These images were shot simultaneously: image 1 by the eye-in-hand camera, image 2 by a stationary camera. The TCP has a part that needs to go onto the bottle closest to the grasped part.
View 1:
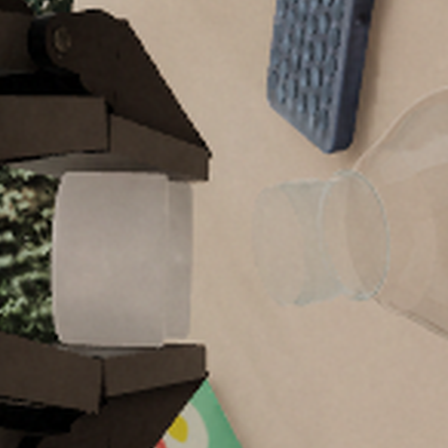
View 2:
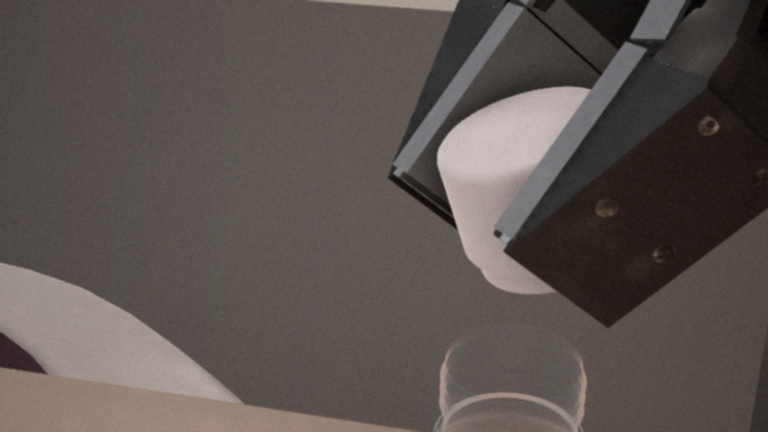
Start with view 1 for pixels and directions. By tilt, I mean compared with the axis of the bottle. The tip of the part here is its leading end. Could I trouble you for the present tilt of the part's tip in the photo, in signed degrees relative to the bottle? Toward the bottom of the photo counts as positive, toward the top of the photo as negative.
+10°
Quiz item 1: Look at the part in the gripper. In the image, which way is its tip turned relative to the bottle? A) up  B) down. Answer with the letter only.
B
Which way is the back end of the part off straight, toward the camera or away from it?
Away from the camera, by 16°.
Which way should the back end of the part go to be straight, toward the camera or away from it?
Toward the camera, by 16°.
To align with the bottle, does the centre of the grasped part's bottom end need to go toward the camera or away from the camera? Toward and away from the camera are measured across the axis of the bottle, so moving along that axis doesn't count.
Away
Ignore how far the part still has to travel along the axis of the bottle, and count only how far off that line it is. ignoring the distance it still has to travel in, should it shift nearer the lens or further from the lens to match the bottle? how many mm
further from the lens, 8.0 mm
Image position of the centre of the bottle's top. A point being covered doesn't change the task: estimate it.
(285, 245)
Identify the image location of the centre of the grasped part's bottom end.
(188, 261)
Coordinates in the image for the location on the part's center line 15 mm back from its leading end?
(109, 258)
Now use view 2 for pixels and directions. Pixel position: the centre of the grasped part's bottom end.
(560, 247)
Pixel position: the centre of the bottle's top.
(513, 371)
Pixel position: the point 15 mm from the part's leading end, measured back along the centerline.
(538, 175)
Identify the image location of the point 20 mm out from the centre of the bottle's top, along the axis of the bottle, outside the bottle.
(519, 279)
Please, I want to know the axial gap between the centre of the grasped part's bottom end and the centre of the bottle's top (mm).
24.5 mm
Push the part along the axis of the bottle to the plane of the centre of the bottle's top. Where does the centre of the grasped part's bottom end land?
(551, 361)
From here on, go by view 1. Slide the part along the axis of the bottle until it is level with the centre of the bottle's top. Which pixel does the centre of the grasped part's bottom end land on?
(302, 244)
